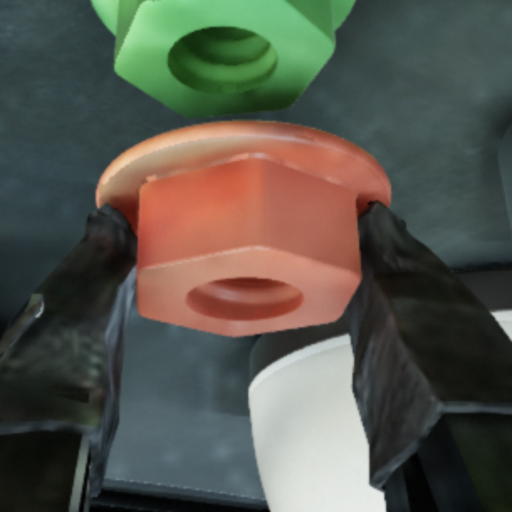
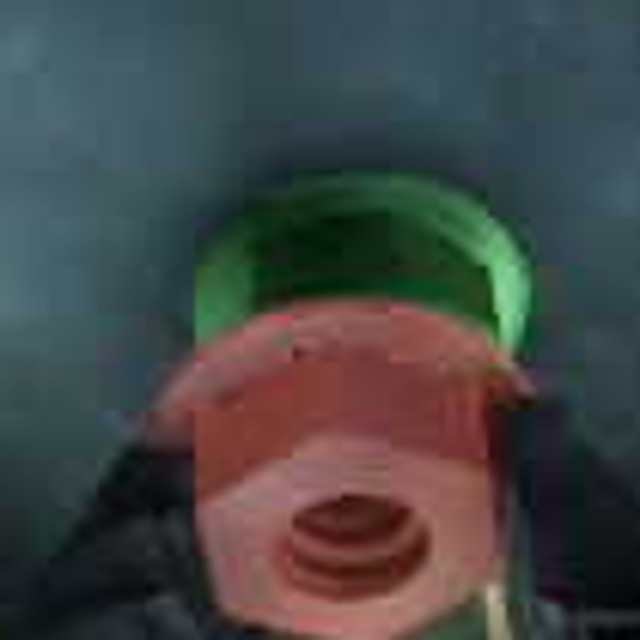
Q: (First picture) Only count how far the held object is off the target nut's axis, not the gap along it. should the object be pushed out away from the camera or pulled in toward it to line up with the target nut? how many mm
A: pulled in toward the camera, 7.7 mm
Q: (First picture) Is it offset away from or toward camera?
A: Away
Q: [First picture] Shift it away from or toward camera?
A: Toward
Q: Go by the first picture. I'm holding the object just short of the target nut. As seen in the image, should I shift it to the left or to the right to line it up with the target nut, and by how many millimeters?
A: To the left, 2.3 mm
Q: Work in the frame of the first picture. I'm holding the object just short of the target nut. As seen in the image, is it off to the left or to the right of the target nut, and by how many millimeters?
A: To the right, 2.3 mm
